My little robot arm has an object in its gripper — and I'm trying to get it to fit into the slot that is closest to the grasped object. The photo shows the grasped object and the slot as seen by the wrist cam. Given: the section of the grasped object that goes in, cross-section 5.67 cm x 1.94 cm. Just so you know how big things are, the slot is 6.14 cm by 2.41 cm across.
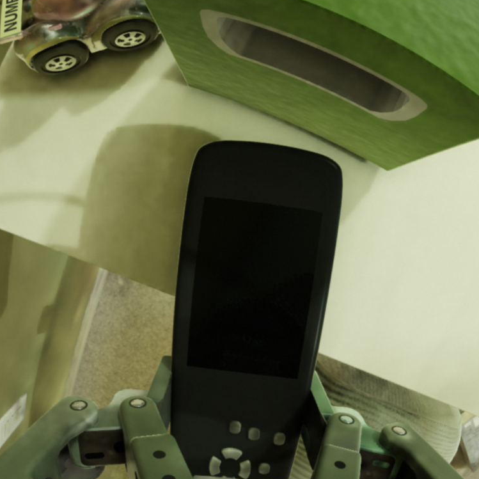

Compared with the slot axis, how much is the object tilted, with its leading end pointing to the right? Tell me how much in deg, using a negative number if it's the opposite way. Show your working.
Leading end at [271, 145]
50 mm back along its center line: [254, 272]
If it were straight, that would be at [219, 263]
The difference has a component of 35.7 px to the right
At about 2.6 px/mm, that's 35.7 / 2.6 = 13.7 mm
Its rear end leans asin(13.7 / 50) = 16° that way, so its leading end points to the left
Answer: -16
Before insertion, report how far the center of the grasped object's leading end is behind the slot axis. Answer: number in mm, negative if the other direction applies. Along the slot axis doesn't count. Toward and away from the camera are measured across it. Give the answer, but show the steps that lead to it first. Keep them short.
Leading end at [271, 145], slot at [310, 65]
Gap along the axis ≈ 23.3 mm
Pushed straight in, it lands at [296, 95]
Its miss has a component of 32.8 px away from the viewer
Scale that way ≈ 1.12 px/mm
Offset = 32.8 / 1.12 = 29.3 mm
Answer: 29.3
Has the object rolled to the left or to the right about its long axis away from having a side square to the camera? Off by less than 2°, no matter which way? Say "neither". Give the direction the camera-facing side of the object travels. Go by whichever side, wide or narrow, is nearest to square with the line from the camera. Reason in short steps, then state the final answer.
Across its leading end, its midline runs from [218, 139] to [325, 154]
Square to the camera, that would run from [218, 139] to [325, 153]
So it's rolled about 1° to the right
Answer: neither
